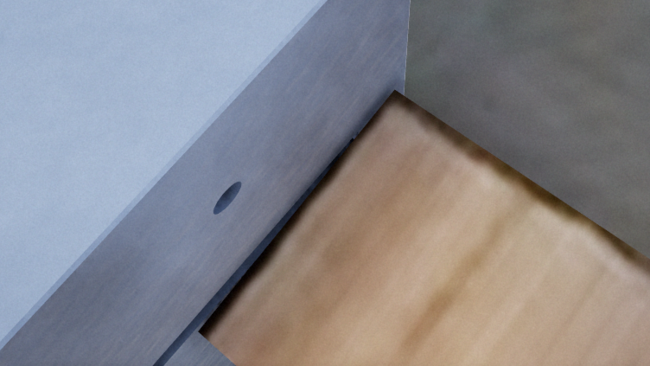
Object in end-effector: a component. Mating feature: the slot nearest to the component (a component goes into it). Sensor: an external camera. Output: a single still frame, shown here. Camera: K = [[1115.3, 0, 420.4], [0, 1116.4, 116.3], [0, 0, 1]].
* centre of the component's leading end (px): [300, 209]
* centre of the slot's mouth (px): [252, 257]
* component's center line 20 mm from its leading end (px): [372, 266]
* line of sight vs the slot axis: 77°
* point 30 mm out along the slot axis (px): [368, 352]
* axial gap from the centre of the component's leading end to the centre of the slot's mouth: 1 mm
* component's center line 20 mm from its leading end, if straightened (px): [377, 271]
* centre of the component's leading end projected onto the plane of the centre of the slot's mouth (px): [295, 205]
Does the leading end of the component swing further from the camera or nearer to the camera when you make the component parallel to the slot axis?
nearer
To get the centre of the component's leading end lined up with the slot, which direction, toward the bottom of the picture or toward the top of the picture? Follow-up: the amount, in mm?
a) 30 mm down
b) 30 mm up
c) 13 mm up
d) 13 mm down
d
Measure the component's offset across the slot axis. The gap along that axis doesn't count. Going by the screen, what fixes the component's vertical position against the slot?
Bring it lower
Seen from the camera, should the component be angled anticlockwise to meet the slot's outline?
No
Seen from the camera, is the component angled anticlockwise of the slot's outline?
Yes
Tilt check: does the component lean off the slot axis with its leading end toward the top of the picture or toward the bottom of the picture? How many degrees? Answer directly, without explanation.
0°
